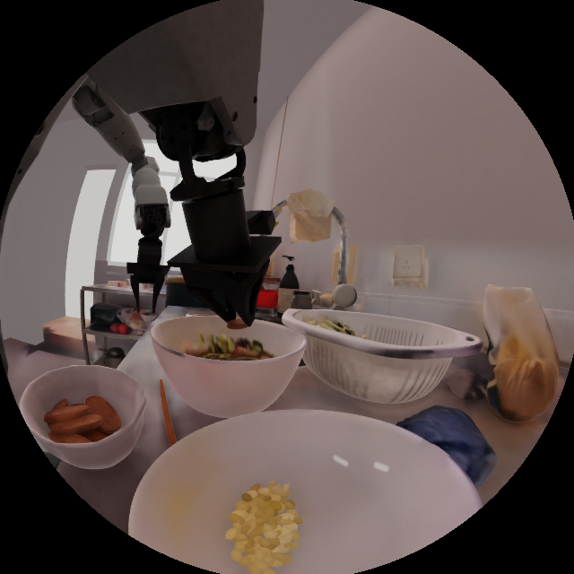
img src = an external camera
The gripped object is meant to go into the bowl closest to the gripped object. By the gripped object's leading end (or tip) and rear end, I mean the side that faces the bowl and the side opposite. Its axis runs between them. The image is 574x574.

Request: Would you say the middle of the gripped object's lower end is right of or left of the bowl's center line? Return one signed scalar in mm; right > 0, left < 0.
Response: 13.4
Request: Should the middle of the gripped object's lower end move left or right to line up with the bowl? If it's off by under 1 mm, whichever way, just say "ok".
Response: left
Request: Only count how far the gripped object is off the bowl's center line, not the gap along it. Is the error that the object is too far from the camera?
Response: Yes
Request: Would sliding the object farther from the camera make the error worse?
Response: Yes
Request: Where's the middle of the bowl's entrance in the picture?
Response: (228, 331)
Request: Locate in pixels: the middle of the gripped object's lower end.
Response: (240, 325)
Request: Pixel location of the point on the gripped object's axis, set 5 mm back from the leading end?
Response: (240, 321)
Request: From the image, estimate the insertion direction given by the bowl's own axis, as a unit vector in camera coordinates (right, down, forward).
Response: [-0.09, 1.00, 0.02]
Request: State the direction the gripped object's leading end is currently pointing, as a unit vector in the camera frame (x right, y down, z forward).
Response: [-0.09, 1.00, 0.00]
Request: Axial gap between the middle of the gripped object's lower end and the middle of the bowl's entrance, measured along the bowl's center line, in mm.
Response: 3.1 mm
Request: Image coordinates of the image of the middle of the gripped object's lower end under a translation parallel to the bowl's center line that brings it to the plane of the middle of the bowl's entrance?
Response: (239, 327)
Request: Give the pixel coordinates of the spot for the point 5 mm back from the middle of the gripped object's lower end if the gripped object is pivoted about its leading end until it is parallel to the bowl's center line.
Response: (240, 321)
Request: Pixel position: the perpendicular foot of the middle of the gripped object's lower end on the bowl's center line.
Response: (228, 328)
